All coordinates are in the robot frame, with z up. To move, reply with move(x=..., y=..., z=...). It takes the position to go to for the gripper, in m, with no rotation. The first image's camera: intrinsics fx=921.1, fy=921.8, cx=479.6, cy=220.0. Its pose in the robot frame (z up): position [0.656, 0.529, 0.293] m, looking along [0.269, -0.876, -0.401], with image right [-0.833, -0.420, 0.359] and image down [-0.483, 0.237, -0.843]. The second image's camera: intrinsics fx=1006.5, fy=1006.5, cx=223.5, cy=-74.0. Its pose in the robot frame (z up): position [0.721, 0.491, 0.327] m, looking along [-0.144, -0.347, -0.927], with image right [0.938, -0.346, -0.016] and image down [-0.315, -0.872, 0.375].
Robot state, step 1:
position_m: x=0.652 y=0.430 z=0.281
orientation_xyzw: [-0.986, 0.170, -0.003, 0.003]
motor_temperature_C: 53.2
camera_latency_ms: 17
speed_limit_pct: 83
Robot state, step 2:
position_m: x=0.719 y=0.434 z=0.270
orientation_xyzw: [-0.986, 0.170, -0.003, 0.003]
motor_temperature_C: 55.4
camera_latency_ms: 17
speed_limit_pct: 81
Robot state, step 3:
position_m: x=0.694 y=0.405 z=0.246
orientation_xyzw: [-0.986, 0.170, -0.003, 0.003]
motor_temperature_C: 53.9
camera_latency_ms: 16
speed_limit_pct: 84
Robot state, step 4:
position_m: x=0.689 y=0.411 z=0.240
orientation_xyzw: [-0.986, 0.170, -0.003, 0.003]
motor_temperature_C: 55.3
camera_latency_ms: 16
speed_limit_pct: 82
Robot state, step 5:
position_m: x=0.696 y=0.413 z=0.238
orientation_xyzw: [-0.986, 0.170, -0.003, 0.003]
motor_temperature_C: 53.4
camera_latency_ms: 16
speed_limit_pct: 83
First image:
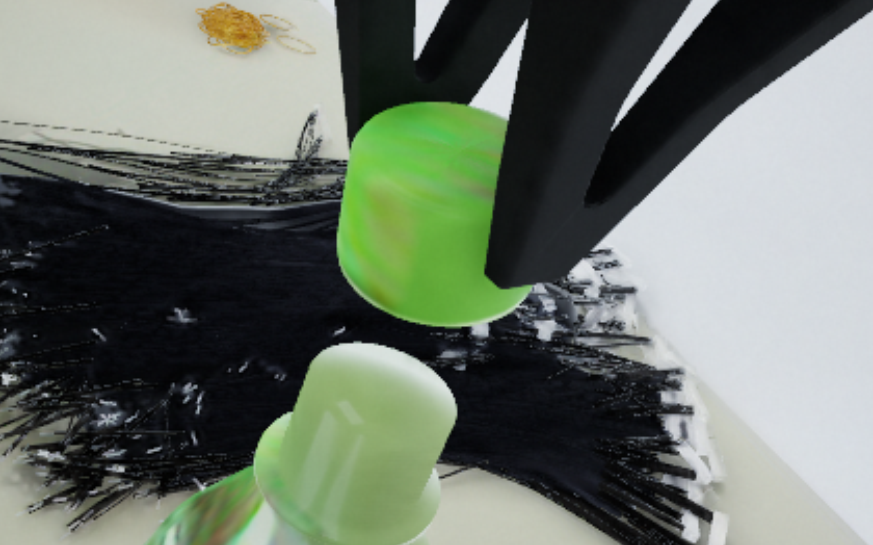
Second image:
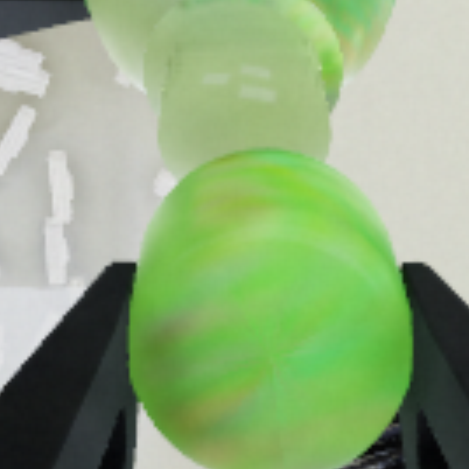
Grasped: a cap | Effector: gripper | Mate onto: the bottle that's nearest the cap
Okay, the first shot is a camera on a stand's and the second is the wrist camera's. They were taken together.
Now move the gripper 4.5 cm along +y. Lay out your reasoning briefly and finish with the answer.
Now at x=0.696 y=0.413 z=0.238
Move by x=0.000 y=0.045 z=0.000
x: 0.696 + 0.000 = 0.696
y: 0.413 + 0.045 = 0.458
z: 0.238 + 0.000 = 0.238
So: move(x=0.696, y=0.458, z=0.238)
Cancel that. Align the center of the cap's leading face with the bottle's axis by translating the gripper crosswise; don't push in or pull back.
move(x=0.695, y=0.417, z=0.238)
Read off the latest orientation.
[-0.986, 0.170, -0.003, 0.003]
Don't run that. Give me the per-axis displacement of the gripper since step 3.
x=0.002 y=0.008 z=-0.008
